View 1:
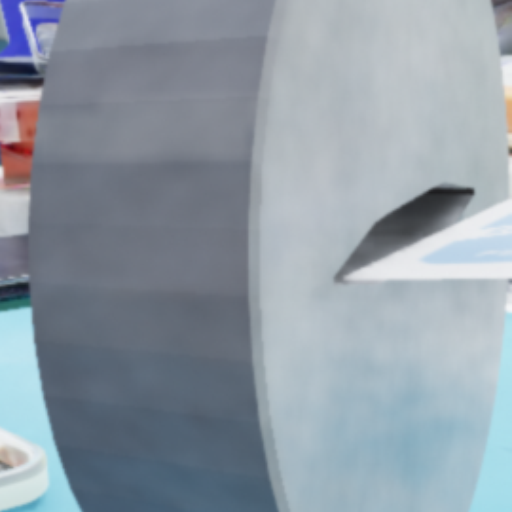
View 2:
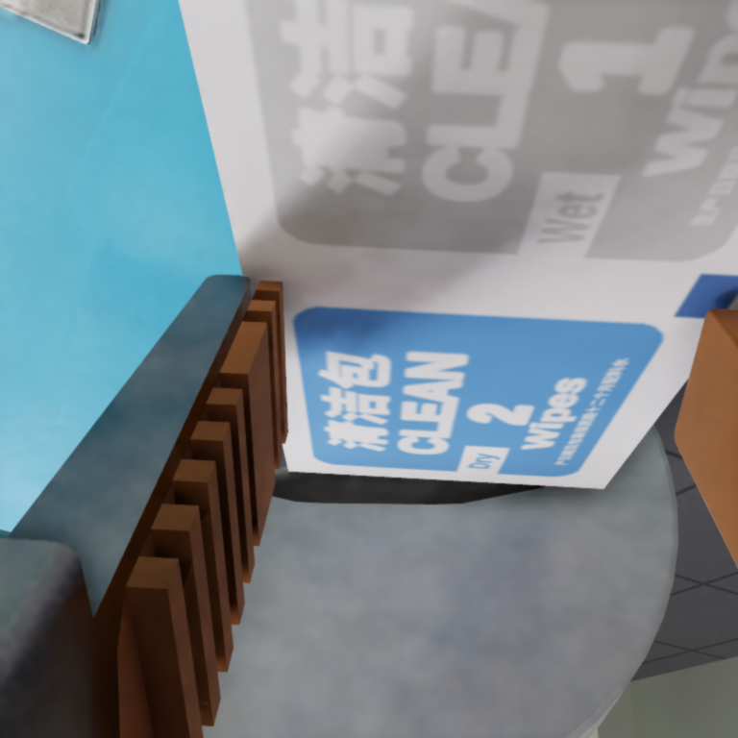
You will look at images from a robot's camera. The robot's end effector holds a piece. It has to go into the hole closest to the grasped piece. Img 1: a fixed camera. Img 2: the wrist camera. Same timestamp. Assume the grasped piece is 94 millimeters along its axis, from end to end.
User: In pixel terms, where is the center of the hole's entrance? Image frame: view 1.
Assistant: [413, 230]
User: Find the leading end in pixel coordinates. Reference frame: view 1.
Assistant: [446, 229]
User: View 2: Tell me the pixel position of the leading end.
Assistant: [445, 479]
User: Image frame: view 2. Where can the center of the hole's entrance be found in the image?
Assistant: [379, 483]
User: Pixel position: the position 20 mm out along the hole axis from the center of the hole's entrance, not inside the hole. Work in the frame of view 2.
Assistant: [364, 414]
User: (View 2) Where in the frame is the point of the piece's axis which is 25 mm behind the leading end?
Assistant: [465, 399]
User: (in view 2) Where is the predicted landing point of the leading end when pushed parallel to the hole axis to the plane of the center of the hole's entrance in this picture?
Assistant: [446, 497]
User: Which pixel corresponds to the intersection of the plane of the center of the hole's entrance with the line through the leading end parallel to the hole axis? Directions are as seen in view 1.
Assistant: [382, 228]
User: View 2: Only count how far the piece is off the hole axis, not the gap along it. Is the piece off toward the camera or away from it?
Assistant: toward
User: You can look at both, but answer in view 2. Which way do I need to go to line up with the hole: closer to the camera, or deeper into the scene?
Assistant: Deeper into the scene.
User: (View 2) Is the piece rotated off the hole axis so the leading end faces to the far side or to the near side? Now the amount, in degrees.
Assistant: 6° to the far side
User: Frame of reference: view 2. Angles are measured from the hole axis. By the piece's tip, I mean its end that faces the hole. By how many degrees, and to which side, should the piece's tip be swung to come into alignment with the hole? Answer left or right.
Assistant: 6 degrees, right
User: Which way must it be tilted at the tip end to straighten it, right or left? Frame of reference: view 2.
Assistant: right
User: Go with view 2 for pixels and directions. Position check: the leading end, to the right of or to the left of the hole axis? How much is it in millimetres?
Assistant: 9.7 mm right
